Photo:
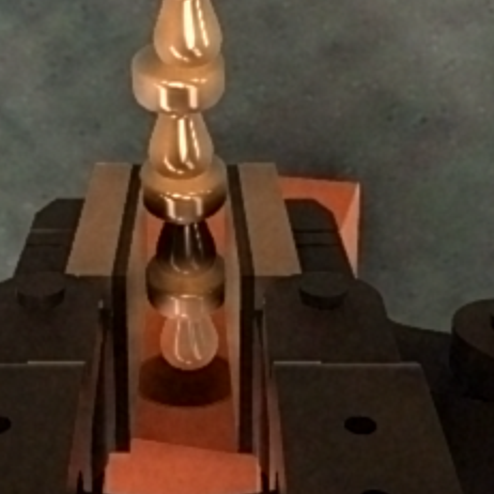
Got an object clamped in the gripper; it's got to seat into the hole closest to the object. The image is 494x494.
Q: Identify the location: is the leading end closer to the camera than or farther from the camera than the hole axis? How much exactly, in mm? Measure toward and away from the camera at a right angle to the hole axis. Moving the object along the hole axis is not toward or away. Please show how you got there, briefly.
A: Leading end at [189, 355], hole at [187, 378]
Gap along the axis ≈ 5.9 mm
Pushed straight in, it lands at [189, 391]
Its miss has a component of 13.1 px closer to the camera
Scale that way ≈ 3.59 px/mm
Offset = 13.1 / 3.59 = 3.6 mm
=> Closer, 3.6 mm

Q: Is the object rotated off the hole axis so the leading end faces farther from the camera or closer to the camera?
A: Farther

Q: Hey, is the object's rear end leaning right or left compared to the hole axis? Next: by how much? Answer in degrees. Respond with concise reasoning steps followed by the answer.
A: Leading end at [189, 355]
50 mm back along its center line: [178, 54]
If it were straight, that would be at [187, 19]
The difference has a component of 8.3 px left
At about 7.85 px/mm, that's 8.3 / 7.85 = 1.1 mm
Its rear end leans asin(1.1 / 50) = 1° that way, so its leading end points right
=> Left, 1°
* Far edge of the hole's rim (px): [187, 351]
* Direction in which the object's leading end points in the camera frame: [0.02, 0.85, 0.52]
